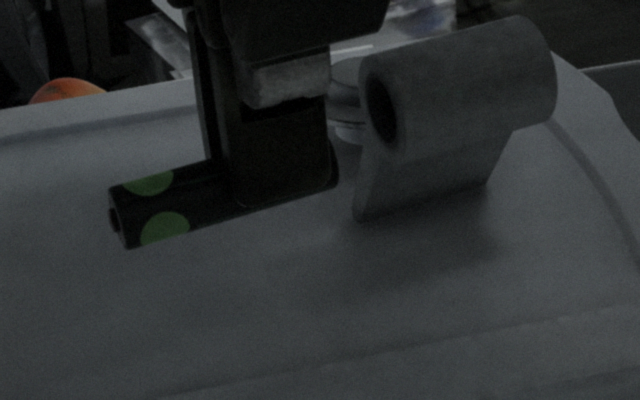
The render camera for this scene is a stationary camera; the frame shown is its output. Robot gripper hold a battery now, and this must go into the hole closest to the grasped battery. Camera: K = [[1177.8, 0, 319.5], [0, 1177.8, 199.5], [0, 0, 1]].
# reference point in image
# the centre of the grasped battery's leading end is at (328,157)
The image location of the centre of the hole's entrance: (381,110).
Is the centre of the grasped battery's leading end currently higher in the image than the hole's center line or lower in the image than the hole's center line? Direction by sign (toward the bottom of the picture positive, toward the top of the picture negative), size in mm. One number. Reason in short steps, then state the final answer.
Leading end at (328,157), hole at (381,110)
Gap along the axis ≈ 13.6 mm
Pushed straight in, it lands at (383,141)
Its miss has a component of 30.1 px toward the bottom of the picture
Scale that way ≈ 4.42 px/mm
Offset = 30.1 / 4.42 = 6.8 mm
So: +6.8
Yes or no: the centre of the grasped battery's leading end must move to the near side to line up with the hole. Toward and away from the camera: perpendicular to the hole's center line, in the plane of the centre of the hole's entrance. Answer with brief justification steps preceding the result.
Leading end at (328,157), hole at (381,110)
Gap along the axis ≈ 13.6 mm
Pushed straight in, it lands at (383,141)
Its miss has a component of 6.7 px to the far side
Scale that way ≈ 1.54 px/mm
Offset = 6.7 / 1.54 = 4.4 mm
So: Yes
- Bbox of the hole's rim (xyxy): [367, 77, 396, 143]
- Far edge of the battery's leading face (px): (319,159)
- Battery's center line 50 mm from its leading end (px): (113,220)
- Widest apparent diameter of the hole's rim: 68 px
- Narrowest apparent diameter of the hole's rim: 24 px
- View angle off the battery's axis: 72 deg
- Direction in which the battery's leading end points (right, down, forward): [0.92, -0.28, 0.29]
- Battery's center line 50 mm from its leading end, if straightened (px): (113,219)
